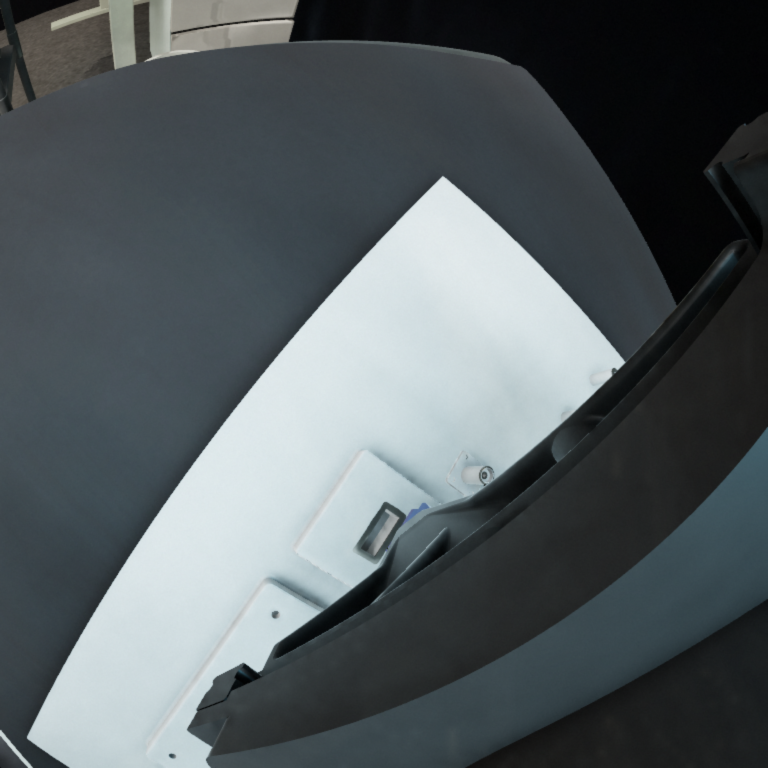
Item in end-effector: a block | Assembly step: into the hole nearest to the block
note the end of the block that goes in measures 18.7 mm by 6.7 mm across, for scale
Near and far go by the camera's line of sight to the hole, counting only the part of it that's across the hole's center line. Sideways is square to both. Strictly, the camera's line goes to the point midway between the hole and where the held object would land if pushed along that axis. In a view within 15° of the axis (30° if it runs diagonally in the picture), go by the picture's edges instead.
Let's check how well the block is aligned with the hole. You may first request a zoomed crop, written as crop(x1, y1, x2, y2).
crop(330, 480, 430, 580)
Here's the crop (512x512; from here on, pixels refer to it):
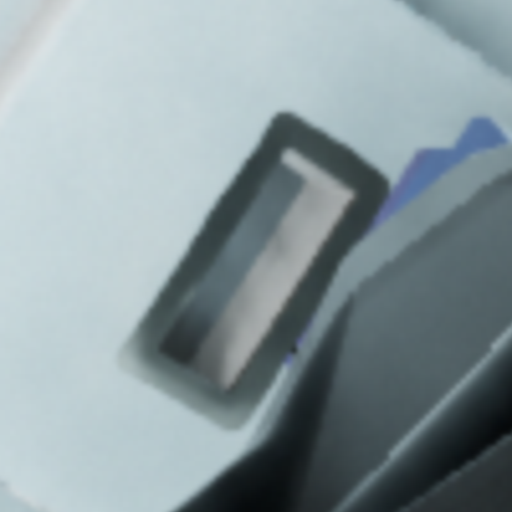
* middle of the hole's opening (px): [259, 271]
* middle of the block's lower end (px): [386, 280]
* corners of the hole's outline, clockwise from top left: [288, 145], [359, 193], [230, 396], [155, 350]
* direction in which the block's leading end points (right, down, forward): [-0.36, 0.30, 0.88]
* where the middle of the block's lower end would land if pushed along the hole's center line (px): [296, 246]
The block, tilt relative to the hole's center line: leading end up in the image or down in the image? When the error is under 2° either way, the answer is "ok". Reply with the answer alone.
down
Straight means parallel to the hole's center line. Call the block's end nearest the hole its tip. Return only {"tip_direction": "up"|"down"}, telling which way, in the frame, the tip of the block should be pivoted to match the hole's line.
{"tip_direction": "up"}
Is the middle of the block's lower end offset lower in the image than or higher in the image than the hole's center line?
higher
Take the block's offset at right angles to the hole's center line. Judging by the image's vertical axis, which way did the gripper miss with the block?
Up
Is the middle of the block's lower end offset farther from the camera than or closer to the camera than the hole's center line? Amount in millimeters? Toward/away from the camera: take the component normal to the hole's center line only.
2.1 mm farther
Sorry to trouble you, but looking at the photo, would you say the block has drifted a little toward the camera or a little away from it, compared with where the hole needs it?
away
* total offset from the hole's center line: 3.7 mm
